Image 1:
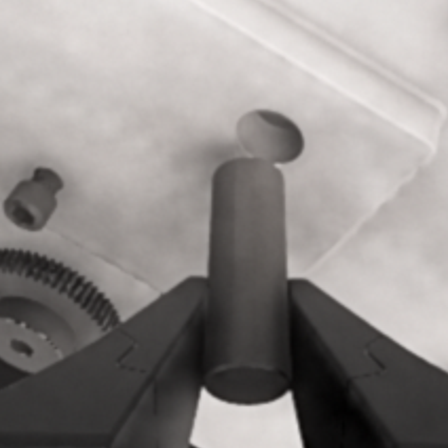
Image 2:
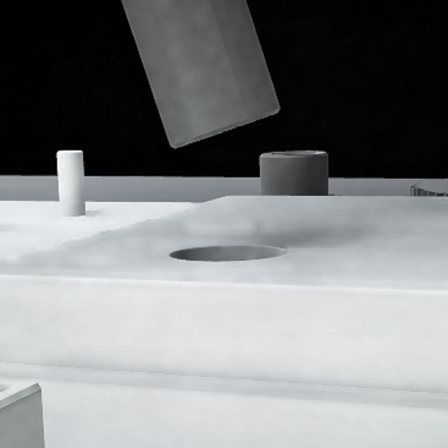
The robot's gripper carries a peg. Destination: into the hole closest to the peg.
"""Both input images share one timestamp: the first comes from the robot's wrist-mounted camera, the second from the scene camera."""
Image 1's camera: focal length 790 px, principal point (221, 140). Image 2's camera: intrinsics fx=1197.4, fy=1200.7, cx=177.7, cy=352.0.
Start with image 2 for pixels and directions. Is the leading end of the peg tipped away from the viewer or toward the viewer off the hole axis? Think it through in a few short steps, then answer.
If it were straight, the peg would be seen about 88° from end-on
It's seen about 90° from end-on
Its back end leans 90 - 88 = 2° away from the viewer, so its leading end points toward the viewer
So: toward
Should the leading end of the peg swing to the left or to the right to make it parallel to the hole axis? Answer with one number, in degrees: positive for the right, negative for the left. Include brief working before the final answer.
Leading end at (226, 130)
10 mm back along its center line: (203, 60)
If it were straight, that would be at (224, 56)
The difference has a component of 21.3 px to the left
At about 7.3 px/mm, that's 21.3 / 7.3 = 2.9 mm
Its back end leans asin(2.9 / 10) = 17° that way, so its leading end points to the right
So: -17
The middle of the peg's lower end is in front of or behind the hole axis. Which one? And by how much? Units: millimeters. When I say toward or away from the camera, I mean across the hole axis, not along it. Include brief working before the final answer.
Image 2: leading end at (226, 130), hole at (228, 252)
Image 1: leading end at (248, 179), hole at (268, 138)
Let g be the gap along the axis, d the offset away from image 2's camera, and s the offset to the right in image 2
s ≈ 0.1 mm
In image 2 it looks 16.8 mm out along the axis: 0.99 g + 0.14 d = 16.8
In image 1 it looks 10.3 mm out along the axis: 0.7 g + 0.71 d + 0.13 s = 10.3
Solving: g = 17.3 mm, d = -2.6 mm
So: 2.6 mm in front
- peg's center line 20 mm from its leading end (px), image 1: (247, 253)
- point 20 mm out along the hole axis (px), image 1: (244, 195)
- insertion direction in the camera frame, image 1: [0.32, -0.64, 0.70]
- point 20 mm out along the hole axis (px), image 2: (224, 110)
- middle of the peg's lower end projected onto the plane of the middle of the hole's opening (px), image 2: (229, 254)
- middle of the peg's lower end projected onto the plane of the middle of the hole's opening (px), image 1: (269, 130)
